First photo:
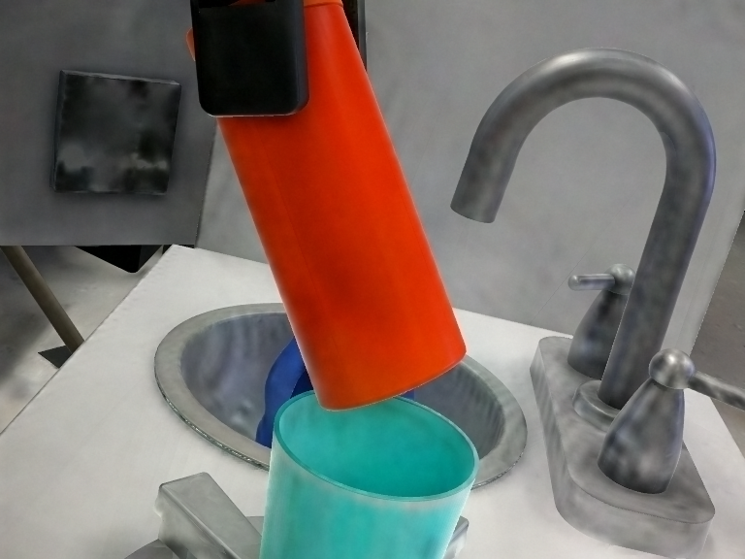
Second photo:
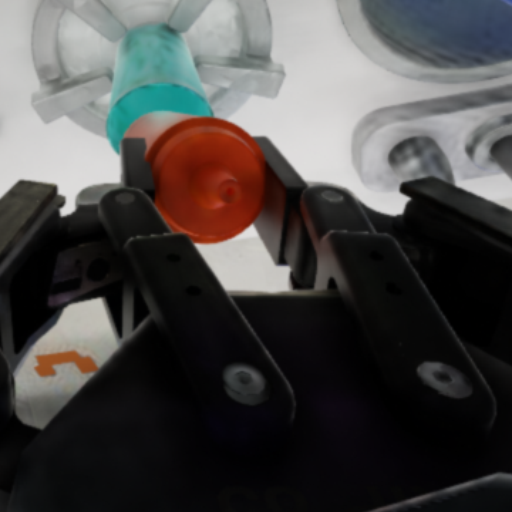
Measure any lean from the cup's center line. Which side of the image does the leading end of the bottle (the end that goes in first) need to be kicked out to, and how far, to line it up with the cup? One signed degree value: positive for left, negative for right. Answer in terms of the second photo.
-7.4°

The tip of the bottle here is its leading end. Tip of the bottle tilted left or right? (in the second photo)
Left

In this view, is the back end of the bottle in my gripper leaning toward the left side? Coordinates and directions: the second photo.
No

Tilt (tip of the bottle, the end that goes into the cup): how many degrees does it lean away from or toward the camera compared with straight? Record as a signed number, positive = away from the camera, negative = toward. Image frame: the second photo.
35.9°

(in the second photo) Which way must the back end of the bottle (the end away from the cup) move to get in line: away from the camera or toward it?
Away from the camera

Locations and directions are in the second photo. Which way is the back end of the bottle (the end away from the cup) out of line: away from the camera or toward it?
Toward it
